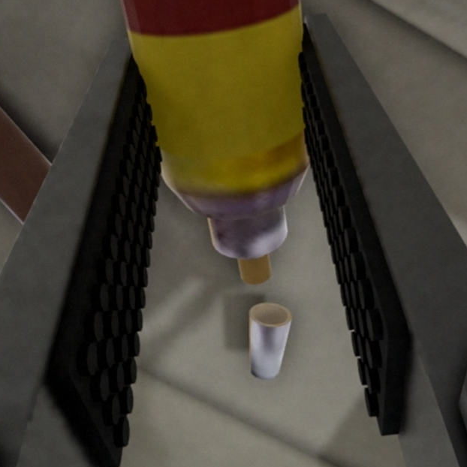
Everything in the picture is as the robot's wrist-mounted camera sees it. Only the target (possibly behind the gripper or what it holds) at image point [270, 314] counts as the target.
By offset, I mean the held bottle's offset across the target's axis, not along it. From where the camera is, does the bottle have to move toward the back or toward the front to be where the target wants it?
back

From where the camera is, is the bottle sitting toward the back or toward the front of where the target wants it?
front

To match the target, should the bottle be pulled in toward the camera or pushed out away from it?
Pushed out

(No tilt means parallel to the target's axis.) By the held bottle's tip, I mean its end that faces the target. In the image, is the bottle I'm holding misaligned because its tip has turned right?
Yes

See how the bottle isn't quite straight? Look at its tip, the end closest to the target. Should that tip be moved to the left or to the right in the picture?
Left

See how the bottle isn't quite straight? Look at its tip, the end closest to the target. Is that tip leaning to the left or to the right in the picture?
Right

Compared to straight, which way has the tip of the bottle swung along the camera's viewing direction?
Away from the camera

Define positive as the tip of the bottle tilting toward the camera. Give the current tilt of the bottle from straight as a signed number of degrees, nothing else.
-12.0

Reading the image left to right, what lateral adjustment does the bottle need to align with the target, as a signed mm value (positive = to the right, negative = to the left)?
+5 mm
